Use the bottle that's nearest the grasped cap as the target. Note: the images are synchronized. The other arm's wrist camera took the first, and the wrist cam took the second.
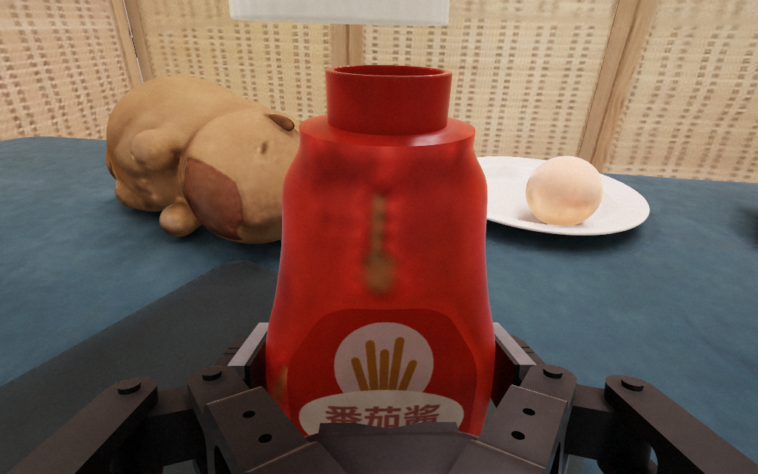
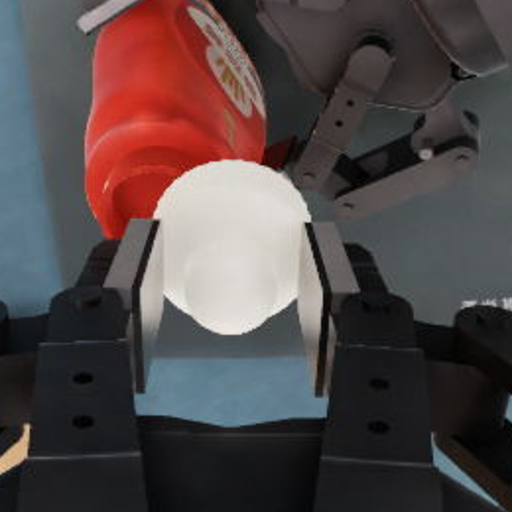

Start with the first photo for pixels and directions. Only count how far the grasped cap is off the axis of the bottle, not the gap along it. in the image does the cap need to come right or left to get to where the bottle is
right

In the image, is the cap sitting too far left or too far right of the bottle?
Left

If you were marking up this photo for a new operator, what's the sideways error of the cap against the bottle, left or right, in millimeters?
Left, 9.7 mm

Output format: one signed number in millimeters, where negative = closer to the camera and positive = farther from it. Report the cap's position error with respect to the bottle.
-16.9

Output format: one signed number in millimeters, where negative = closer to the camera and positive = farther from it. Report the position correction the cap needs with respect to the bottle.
16.9

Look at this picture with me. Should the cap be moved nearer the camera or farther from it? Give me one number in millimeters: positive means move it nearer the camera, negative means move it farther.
-16.9 mm
